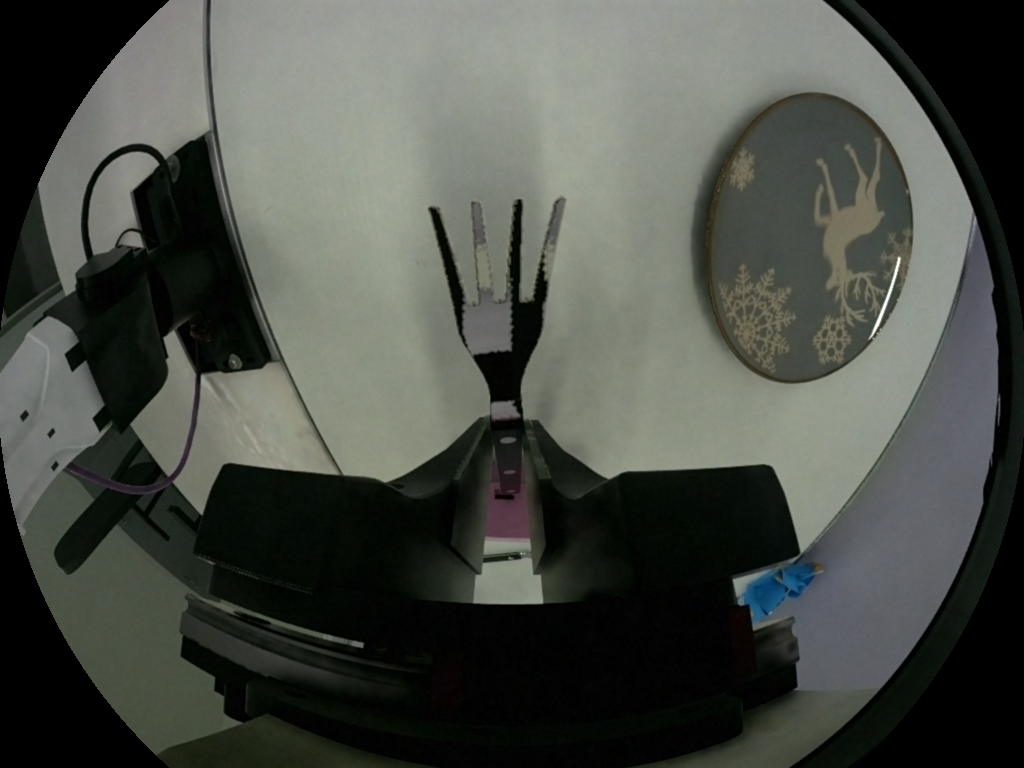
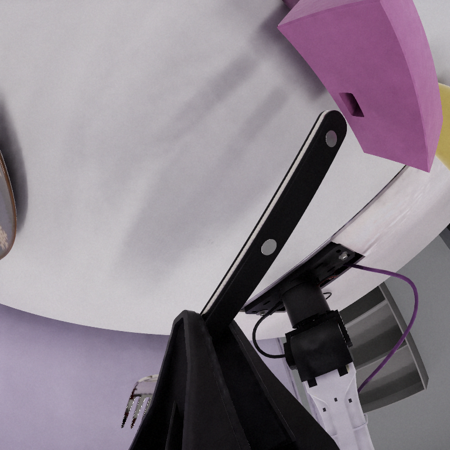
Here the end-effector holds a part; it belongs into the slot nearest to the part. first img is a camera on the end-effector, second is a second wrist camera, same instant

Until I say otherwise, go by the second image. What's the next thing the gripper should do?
Turn the part 7.4° clockwise, as seen from its rear end. Shift the part 3 mm right and 3 mm away from the camera. Then guide it straight in.

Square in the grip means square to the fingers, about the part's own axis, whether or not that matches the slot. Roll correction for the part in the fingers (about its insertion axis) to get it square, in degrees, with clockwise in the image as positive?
5.1°

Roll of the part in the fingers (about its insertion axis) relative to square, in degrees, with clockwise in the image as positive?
-5.1°
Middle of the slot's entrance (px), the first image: (503, 494)
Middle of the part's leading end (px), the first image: (510, 491)
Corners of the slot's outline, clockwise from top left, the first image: (493, 489), (514, 489), (514, 499), (493, 498)
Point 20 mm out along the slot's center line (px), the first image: (503, 488)
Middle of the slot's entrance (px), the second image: (352, 105)
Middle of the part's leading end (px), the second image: (338, 114)
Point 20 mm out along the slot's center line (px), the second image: (334, 140)
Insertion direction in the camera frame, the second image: [0.51, -0.85, -0.13]
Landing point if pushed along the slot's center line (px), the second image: (346, 97)
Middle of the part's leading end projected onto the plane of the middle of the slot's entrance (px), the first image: (510, 494)

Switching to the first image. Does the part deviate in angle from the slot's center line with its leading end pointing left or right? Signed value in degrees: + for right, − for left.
0.3

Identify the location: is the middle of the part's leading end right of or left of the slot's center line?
Right

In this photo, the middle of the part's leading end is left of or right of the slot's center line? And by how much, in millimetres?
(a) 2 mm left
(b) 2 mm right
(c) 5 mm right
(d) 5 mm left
c
